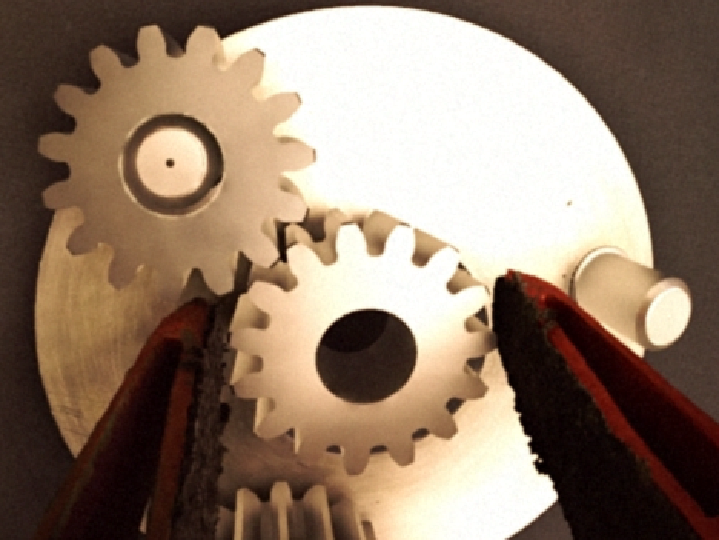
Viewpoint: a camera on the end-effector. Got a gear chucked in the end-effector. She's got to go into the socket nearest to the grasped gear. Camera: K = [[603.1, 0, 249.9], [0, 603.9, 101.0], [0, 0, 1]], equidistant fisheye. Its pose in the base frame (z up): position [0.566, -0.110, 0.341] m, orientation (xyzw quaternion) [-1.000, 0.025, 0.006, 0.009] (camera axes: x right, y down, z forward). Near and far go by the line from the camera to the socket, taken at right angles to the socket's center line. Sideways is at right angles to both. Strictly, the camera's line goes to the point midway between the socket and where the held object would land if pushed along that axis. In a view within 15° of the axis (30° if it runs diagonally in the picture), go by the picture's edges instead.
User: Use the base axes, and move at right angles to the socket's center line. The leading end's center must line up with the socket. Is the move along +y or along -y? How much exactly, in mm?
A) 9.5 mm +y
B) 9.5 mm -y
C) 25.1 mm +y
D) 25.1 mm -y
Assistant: B

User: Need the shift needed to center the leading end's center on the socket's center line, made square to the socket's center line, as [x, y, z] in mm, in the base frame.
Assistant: [4.5, -9.5, 0.0]

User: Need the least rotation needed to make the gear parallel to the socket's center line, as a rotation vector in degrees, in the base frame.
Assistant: [5, 2, 0]

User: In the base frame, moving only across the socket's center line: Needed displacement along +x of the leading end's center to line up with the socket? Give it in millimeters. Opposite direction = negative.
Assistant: 4.5

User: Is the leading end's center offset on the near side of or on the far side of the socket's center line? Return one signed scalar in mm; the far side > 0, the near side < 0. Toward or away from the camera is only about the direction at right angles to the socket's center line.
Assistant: -10.5

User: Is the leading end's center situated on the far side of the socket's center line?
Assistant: No

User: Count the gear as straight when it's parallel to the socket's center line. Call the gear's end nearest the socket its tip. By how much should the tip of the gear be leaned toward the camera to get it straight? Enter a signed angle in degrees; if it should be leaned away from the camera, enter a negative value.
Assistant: 5°

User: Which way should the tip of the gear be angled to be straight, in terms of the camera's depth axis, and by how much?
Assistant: Toward the camera, 5°

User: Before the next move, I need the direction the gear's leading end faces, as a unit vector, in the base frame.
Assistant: [0.03, -0.08, -1.00]

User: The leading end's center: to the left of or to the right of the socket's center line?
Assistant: Left

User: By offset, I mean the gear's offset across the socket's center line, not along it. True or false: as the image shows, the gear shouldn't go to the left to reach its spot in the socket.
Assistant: True
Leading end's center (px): [348, 315]
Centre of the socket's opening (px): [369, 351]
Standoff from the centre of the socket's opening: 3.5 mm
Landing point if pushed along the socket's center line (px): [346, 310]
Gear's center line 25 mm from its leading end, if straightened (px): [372, 368]
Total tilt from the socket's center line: 5°
